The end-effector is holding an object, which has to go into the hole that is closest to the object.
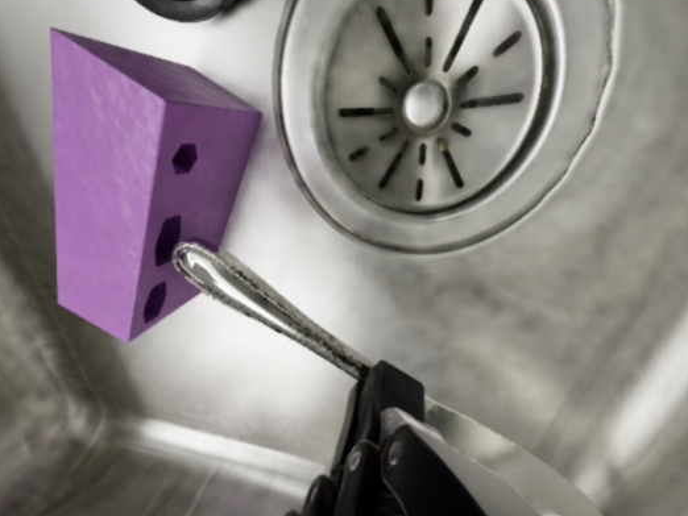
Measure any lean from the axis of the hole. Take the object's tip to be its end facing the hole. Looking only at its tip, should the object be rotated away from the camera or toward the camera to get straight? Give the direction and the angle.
Away from the camera, 3°
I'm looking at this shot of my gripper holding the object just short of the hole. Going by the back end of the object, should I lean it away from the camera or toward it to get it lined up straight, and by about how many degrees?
Toward the camera, 3°
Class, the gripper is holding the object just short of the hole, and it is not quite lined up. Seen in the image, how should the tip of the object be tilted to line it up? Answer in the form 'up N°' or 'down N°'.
down 2°
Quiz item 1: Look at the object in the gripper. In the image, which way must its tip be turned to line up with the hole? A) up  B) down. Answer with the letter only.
B
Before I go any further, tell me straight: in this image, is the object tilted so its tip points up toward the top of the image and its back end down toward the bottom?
Yes
